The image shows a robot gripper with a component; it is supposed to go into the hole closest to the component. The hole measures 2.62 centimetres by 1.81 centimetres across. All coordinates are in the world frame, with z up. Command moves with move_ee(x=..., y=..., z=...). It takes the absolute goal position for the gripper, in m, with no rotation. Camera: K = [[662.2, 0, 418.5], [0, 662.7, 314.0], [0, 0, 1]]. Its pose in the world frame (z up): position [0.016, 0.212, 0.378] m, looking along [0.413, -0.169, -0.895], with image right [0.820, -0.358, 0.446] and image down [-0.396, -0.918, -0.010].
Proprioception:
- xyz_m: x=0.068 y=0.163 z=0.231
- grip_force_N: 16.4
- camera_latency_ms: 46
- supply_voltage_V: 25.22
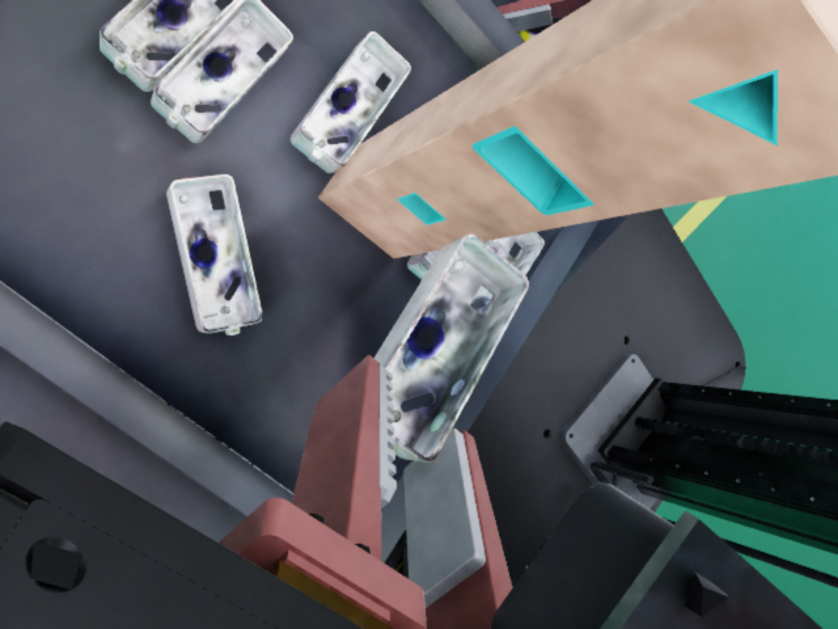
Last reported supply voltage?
25.22 V
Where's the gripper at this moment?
x=0.068 y=0.163 z=0.231
